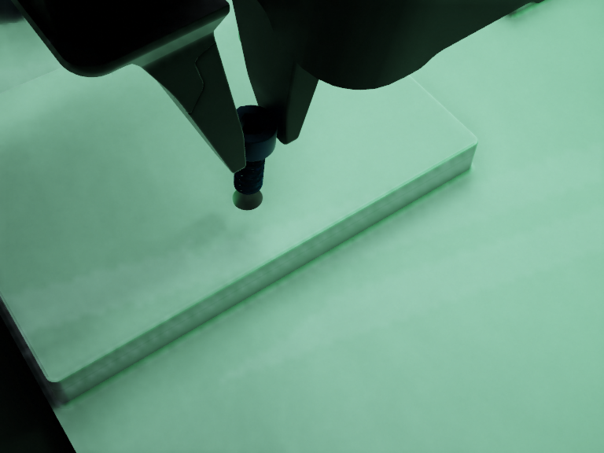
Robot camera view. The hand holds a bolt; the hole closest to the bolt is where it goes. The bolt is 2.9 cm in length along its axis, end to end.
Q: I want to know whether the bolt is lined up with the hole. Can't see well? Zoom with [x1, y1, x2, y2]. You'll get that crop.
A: [160, 110, 310, 260]
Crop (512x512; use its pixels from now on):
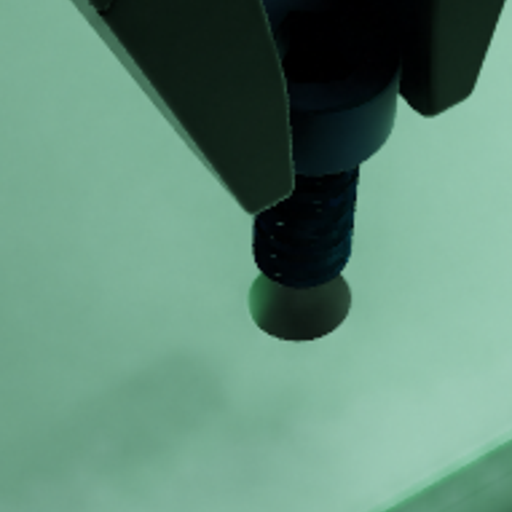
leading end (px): (301, 251)
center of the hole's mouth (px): (299, 299)
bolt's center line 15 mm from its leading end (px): (308, 146)
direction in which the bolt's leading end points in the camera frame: [-0.09, 0.51, 0.86]
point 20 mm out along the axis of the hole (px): (290, 152)
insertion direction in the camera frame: [-0.02, 0.58, 0.82]
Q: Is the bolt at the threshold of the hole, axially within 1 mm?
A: no
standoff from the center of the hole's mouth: 12 mm
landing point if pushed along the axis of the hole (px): (306, 337)
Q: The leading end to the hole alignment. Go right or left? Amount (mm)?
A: 0 mm
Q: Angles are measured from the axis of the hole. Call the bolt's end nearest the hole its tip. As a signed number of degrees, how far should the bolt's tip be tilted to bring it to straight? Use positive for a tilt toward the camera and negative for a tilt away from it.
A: +5°
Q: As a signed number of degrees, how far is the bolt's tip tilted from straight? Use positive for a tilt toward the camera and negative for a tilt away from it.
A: -5°
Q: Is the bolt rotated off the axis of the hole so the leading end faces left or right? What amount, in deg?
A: left, 4°
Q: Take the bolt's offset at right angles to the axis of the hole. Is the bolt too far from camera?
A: No
